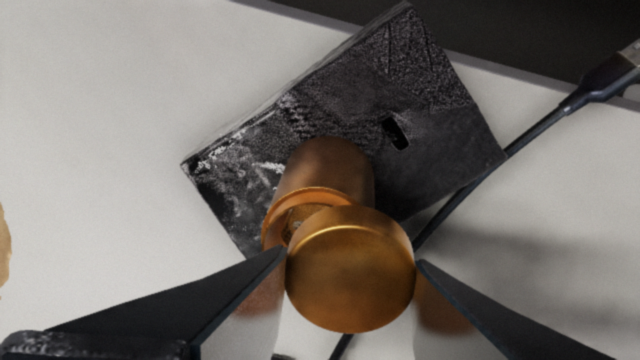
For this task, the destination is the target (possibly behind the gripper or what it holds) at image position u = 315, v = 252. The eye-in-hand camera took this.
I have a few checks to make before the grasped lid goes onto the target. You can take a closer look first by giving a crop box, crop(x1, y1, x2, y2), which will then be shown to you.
crop(200, 60, 500, 360)
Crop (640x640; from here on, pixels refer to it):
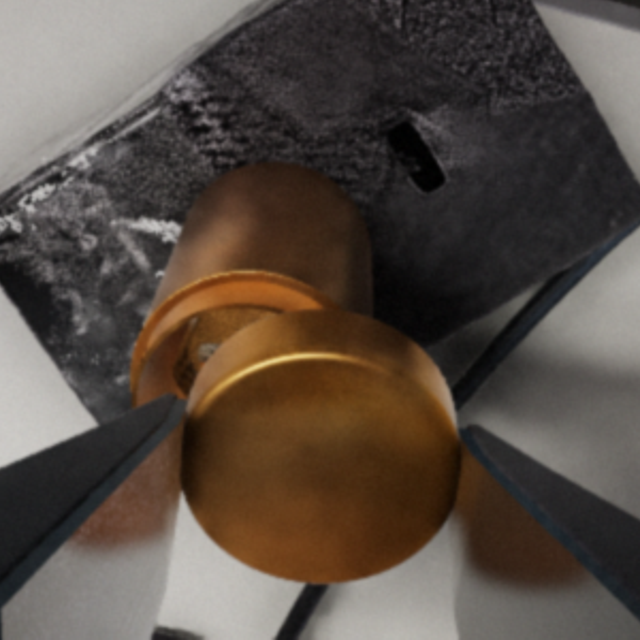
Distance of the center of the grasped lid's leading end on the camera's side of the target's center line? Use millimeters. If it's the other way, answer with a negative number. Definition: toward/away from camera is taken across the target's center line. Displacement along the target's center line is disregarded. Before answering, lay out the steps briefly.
Leading end at (320, 426), target at (246, 410)
Gap along the axis ≈ 7.1 mm
Pushed straight on, it lands at (321, 400)
Its miss has a component of 19.5 px toward the camera
Scale that way ≈ 6.87 px/mm
Offset = 19.5 / 6.87 = 2.8 mm
Answer: 2.8
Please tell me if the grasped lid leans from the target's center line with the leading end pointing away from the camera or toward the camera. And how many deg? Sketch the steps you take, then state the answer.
Leading end at (320, 426)
10 mm back along its center line: (319, 473)
If it were straight, that would be at (317, 467)
The difference has a component of 5.8 px away from the camera
At about 7.49 px/mm, that's 5.8 / 7.49 = 0.8 mm
Its tail end leans asin(0.8 / 10) = 5° that way, so its leading end points toward the camera
Answer: toward, 5°
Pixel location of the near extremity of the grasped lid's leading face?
(336, 308)
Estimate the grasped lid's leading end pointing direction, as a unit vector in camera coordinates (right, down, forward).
[0.06, -0.43, 0.90]
